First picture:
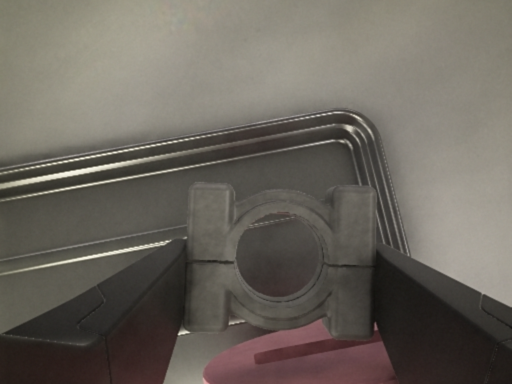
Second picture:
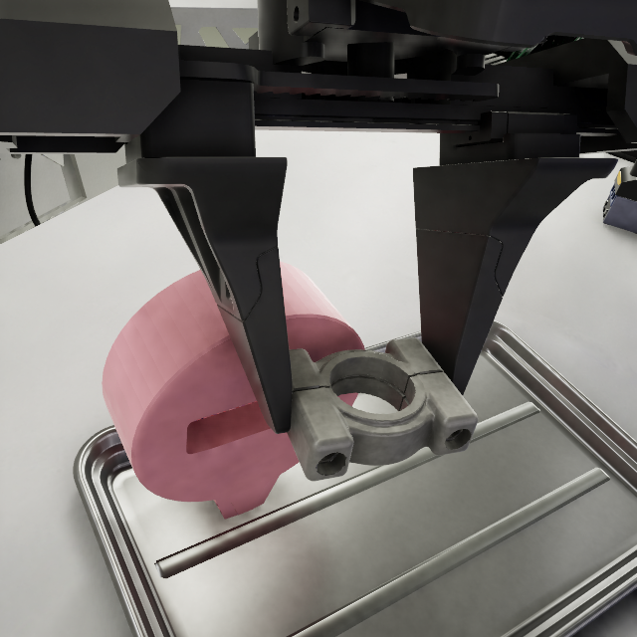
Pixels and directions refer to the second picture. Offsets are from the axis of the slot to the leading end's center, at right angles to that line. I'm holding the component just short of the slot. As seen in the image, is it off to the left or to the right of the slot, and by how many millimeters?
To the right, 32.1 mm

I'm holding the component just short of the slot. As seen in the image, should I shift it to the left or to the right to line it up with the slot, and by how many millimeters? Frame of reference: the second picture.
To the left, 32.1 mm

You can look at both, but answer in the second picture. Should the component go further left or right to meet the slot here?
left

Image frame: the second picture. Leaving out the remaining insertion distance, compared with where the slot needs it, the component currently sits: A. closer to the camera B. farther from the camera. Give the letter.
A

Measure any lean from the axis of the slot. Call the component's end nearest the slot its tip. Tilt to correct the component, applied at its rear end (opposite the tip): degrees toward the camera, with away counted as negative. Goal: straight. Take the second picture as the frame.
-11°

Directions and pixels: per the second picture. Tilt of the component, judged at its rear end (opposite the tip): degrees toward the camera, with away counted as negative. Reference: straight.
11°

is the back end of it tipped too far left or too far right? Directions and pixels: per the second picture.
left

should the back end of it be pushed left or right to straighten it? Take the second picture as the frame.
right

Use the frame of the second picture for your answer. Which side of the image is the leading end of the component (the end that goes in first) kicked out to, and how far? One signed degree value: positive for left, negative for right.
-7°
